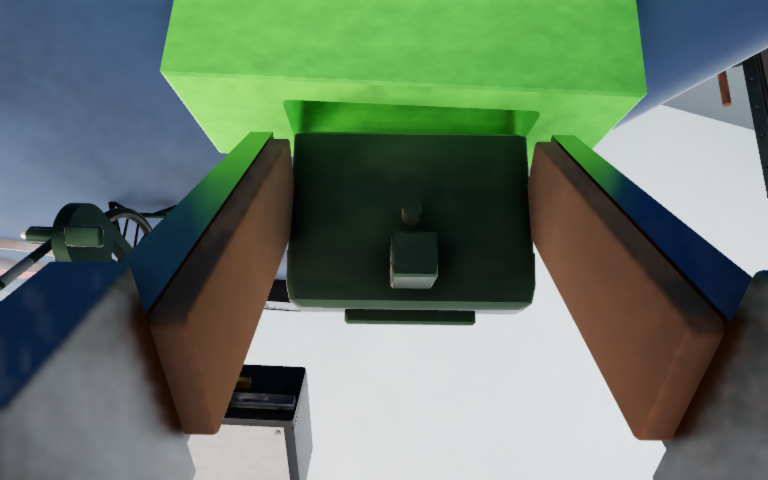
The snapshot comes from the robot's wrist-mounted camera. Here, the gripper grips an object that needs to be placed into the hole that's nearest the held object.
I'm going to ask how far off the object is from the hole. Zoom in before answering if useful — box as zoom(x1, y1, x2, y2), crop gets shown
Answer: zoom(190, 20, 610, 440)
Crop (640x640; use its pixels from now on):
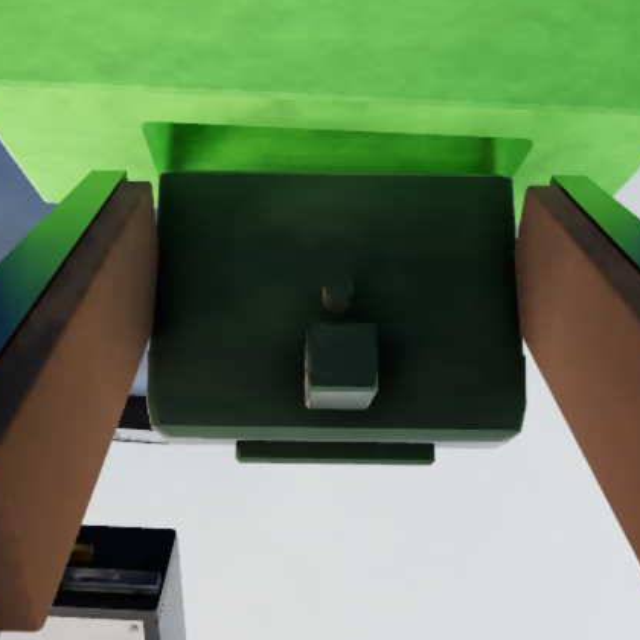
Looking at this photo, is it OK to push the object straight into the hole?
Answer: Yes. It's lined up and straight, so push it straight in.
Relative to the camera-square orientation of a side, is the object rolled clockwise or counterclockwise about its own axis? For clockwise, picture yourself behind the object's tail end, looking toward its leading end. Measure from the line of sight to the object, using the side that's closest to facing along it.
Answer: clockwise
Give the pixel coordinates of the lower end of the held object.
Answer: (333,196)
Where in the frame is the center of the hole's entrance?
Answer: (333,167)
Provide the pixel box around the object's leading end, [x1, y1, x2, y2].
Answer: [157, 167, 515, 222]
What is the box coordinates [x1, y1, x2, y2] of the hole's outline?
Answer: [138, 120, 537, 206]
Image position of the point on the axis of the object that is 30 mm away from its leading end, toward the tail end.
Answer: (333,430)
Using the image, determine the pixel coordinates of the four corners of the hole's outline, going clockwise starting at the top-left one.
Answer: (138,120), (537,139), (494,206), (163,190)
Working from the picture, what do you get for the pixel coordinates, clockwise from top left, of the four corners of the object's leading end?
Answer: (157,167), (515,171), (485,222), (175,218)
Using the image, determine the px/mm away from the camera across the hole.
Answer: 3.9
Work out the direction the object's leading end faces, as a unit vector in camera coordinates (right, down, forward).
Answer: [0.01, -0.96, 0.29]
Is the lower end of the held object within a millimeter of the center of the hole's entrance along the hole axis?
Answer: no
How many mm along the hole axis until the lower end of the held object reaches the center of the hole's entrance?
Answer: 4.0 mm
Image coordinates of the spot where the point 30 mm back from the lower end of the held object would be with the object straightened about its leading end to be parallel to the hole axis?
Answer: (325,431)
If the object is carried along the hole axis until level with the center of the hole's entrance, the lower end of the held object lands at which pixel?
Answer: (334,168)
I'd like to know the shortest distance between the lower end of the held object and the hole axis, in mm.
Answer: 0.3 mm
